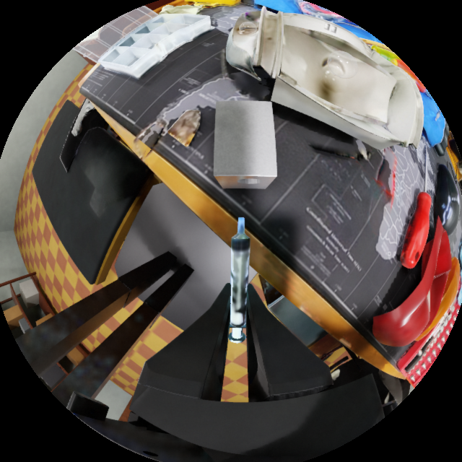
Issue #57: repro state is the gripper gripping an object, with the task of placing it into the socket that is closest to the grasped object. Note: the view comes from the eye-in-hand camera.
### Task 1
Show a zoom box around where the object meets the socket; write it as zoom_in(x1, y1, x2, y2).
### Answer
zoom_in(160, 130, 320, 290)
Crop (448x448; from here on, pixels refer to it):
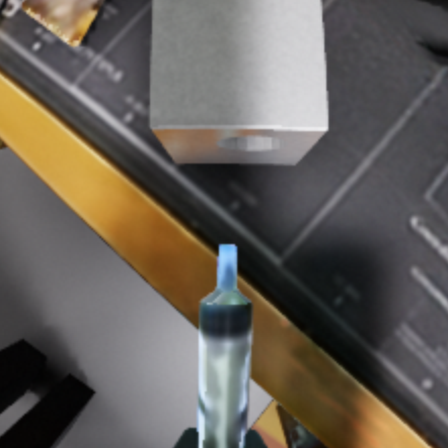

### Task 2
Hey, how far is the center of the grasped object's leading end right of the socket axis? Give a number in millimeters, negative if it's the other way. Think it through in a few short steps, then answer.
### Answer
Leading end at [227, 244], socket at [252, 143]
Gap along the axis ≈ 21.4 mm
Pushed straight in, it lands at [228, 143]
Its miss has a component of 24.5 px left
Scale that way ≈ 4.76 px/mm
Offset = 24.5 / 4.76 = 5.1 mm
Answer: -5.1
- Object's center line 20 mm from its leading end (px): [225, 338]
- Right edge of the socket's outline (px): [288, 144]
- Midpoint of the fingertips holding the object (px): [220, 447]
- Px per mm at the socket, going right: 4.8
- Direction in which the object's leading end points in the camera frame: [0.02, -0.99, -0.10]
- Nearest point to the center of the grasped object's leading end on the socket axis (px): [252, 244]
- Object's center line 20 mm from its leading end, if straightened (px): [226, 338]
